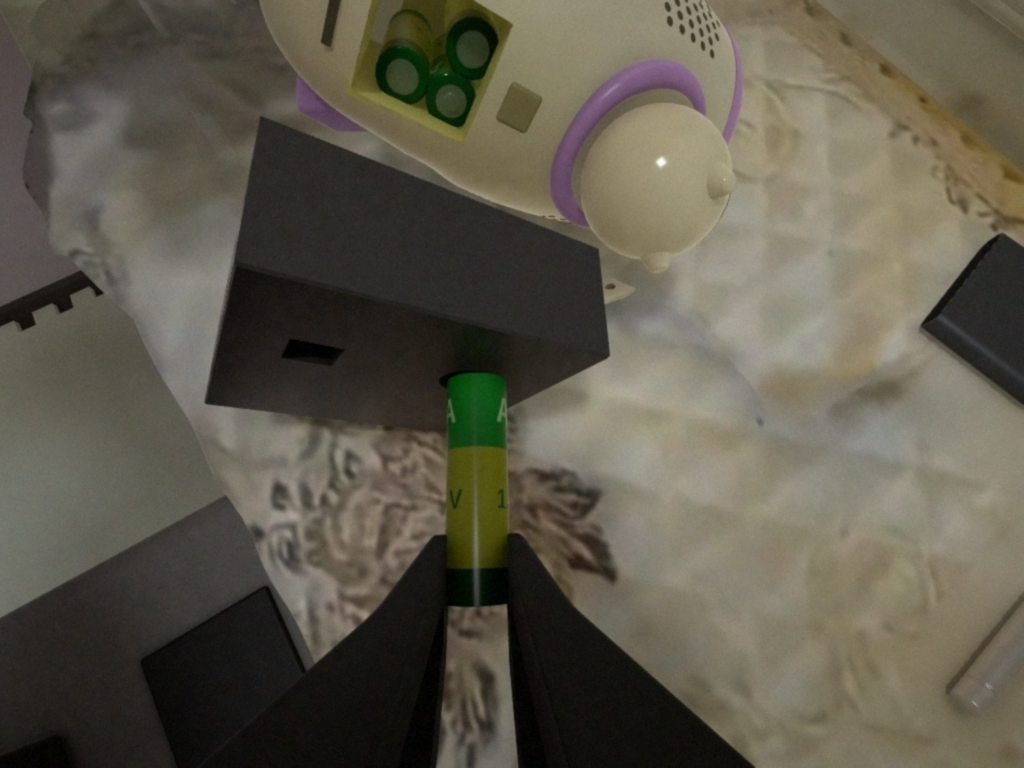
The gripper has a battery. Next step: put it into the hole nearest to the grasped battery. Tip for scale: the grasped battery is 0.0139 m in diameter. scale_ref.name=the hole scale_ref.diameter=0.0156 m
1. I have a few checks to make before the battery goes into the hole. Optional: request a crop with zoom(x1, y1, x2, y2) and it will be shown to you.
zoom(310, 310, 650, 650)
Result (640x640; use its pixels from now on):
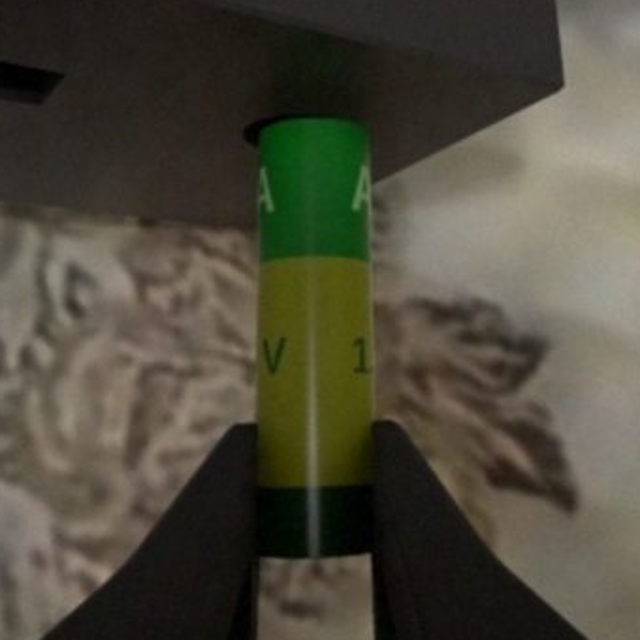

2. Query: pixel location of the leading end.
[314, 125]

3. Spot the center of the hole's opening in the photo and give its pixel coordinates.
[300, 135]

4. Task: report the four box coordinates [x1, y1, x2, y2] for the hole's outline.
[242, 114, 357, 154]

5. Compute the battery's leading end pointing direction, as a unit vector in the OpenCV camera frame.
[-0.02, -0.95, 0.31]

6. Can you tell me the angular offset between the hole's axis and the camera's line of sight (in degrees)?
70°

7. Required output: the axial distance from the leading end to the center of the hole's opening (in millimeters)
1.7 mm

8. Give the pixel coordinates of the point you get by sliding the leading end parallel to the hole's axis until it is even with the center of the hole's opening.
[314, 113]

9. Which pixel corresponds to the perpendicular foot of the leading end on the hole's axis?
[300, 147]

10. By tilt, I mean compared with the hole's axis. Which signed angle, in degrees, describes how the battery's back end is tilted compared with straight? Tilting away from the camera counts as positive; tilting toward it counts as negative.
+2°

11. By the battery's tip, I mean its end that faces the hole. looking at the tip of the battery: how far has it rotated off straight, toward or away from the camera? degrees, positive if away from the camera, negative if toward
-2°

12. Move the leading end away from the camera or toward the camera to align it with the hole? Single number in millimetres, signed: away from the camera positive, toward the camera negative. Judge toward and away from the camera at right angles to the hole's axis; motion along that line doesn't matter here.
8.2

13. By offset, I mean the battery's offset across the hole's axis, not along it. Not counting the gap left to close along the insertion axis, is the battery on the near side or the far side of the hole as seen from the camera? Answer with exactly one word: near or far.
near

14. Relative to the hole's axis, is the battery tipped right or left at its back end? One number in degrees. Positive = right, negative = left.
0
